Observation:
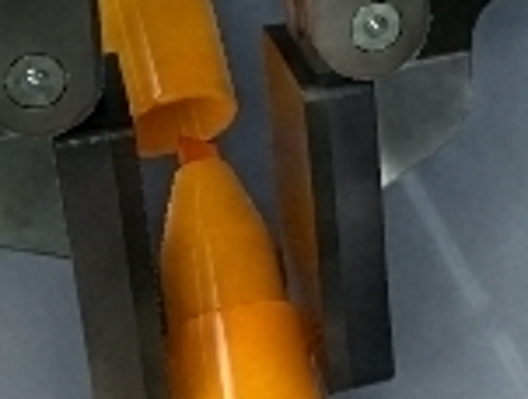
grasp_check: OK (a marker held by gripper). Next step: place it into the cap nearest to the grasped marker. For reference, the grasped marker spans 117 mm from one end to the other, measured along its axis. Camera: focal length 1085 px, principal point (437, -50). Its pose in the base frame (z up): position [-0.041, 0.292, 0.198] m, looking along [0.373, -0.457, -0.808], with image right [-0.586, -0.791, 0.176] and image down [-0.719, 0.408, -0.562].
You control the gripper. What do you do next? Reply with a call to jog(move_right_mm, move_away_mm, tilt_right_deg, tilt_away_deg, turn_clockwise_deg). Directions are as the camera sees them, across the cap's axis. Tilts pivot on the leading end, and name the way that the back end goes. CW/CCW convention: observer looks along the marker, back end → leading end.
jog(-1.3, -3.0, 5, 2, 0)
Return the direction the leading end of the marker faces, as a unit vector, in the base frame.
[0.94, -0.35, -0.06]
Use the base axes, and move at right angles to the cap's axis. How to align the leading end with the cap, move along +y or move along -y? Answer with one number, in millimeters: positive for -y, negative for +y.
-1.5
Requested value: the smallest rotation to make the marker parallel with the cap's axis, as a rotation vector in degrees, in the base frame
[0, -2, 5]
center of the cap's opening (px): (176, 125)
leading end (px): (191, 136)
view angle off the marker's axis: 62°
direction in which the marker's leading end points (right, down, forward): [-0.29, -0.78, 0.55]
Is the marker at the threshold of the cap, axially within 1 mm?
yes
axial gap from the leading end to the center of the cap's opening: 0.7 mm
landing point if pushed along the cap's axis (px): (189, 132)
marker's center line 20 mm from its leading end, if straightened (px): (231, 279)
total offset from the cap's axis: 3.3 mm
